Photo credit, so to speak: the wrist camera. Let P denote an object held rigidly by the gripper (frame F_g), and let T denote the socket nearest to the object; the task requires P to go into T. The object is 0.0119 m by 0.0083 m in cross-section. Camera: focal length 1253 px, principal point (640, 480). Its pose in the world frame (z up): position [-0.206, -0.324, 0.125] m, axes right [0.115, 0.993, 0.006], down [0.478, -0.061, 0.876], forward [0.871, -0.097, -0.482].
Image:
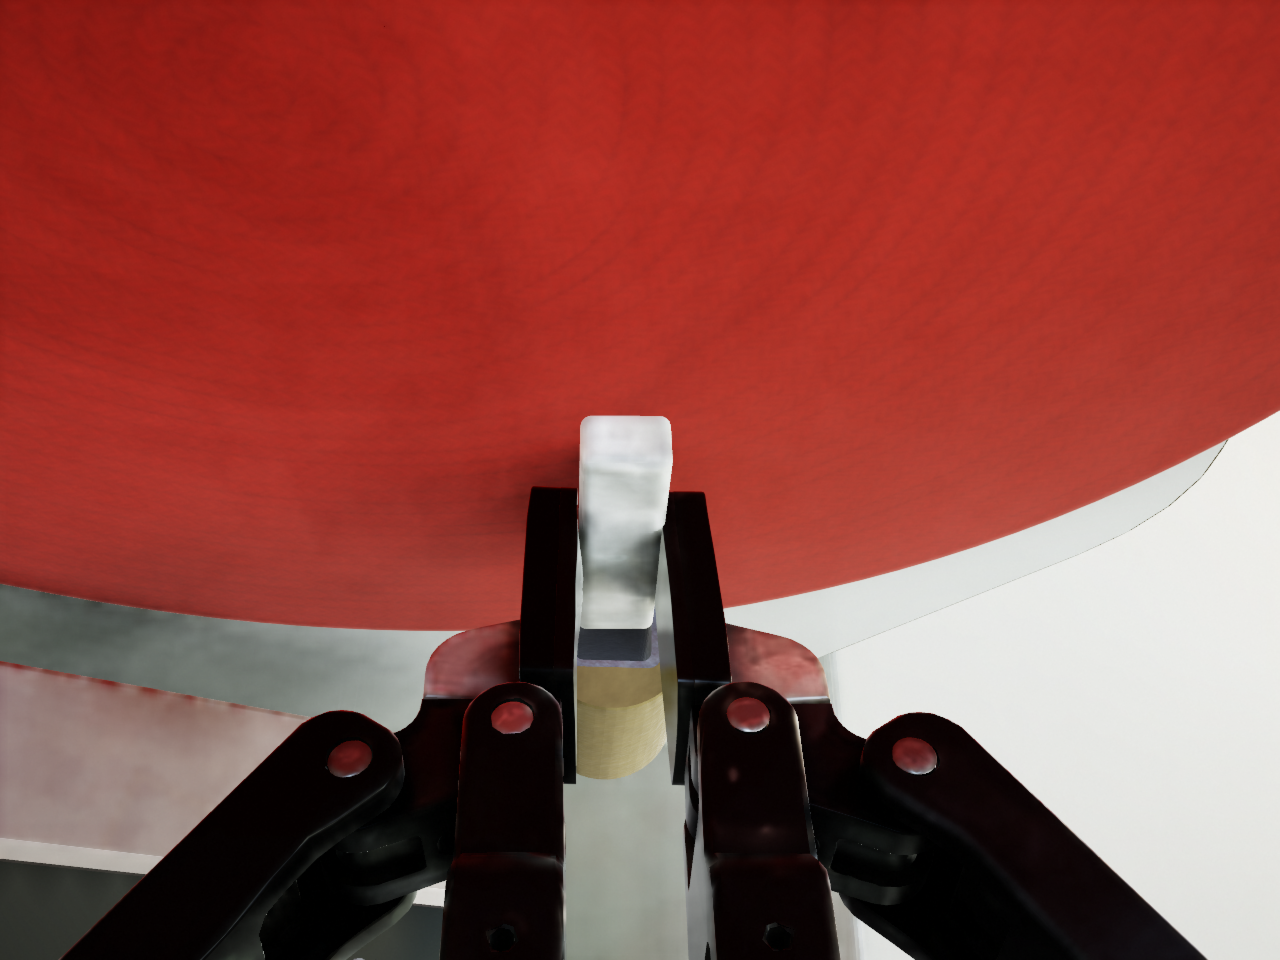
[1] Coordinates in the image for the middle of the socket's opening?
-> (613, 633)

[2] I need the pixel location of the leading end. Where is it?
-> (614, 608)

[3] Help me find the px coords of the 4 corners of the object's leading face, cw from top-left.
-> (577, 586), (650, 585), (652, 632), (577, 632)

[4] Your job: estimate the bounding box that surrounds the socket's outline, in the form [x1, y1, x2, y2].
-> [573, 606, 651, 661]

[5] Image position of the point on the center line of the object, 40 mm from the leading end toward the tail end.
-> (624, 469)

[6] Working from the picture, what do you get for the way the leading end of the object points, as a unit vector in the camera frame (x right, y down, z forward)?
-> [-0.05, 0.55, 0.83]

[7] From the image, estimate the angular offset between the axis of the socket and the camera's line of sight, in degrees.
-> 22°

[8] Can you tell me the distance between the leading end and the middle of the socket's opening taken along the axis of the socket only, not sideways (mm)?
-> 19 mm

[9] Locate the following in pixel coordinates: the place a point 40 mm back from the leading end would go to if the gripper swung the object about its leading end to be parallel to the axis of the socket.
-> (626, 490)

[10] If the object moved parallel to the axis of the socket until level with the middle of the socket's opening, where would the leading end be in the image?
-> (610, 650)

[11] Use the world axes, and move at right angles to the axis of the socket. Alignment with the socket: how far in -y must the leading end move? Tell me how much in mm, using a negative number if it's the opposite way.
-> 0

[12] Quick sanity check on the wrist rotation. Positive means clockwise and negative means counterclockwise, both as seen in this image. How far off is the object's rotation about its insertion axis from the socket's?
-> -2°

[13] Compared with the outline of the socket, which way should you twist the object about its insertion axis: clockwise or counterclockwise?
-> Twist it clockwise.

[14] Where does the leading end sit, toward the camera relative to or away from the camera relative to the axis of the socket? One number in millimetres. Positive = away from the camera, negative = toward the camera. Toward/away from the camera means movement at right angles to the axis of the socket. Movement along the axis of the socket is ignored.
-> -3

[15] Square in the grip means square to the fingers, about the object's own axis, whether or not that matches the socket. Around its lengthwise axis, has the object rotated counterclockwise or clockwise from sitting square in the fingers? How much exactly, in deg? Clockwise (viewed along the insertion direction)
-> counterclockwise, 1°

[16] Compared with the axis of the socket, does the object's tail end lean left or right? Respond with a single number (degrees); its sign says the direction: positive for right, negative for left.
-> -1

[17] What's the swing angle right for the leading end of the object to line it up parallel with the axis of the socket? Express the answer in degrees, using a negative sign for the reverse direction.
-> -1

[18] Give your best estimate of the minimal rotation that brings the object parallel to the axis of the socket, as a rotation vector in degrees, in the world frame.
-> [1, 5, 0]

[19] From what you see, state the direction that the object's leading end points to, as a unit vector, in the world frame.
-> [0.98, -0.16, 0.08]

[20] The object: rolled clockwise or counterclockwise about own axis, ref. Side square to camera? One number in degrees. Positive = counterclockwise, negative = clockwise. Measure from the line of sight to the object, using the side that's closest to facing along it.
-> 5

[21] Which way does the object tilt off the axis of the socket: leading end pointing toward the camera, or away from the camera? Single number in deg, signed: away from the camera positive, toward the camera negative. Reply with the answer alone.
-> -5
